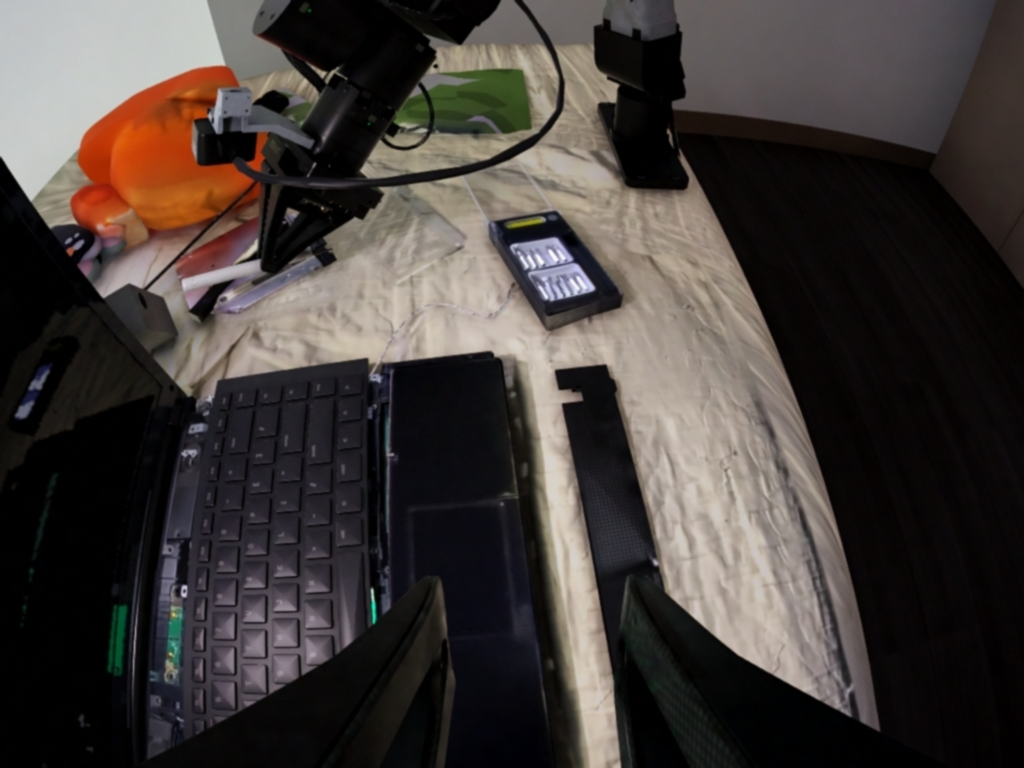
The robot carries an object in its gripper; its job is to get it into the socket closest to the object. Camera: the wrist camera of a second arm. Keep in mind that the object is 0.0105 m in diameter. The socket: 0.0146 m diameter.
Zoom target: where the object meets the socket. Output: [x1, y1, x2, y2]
[120, 210, 260, 350]
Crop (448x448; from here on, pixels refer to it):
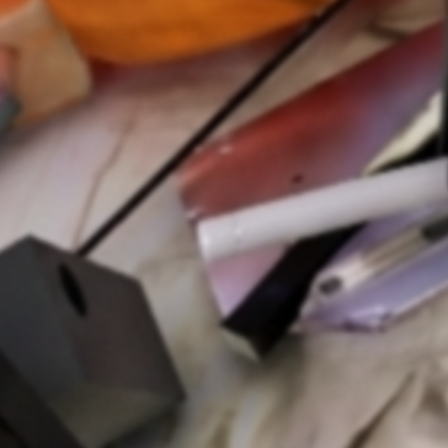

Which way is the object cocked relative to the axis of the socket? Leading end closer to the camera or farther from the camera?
closer

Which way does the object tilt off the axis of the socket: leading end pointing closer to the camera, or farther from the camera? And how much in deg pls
closer, 11°

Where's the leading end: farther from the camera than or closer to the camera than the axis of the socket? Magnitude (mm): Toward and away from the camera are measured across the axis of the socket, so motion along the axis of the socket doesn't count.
Can't tell exactly from this view: probably between 15.0 mm closer and 2.0 mm closer. I'd look again from closer, or from another side.

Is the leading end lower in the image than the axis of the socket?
yes

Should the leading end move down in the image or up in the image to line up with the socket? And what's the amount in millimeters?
up, 5.2 mm

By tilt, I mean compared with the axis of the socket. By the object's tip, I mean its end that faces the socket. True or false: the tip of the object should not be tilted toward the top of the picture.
True
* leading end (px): (200, 244)
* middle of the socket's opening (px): (73, 290)
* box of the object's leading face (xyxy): [196, 223, 205, 264]
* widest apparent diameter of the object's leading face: 43 px
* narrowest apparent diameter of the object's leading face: 1 px
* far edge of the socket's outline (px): (79, 286)
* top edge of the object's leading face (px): (196, 223)
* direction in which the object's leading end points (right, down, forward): [-0.79, 0.29, -0.54]
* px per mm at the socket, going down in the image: 4.0
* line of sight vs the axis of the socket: 75°
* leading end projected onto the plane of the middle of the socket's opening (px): (77, 312)
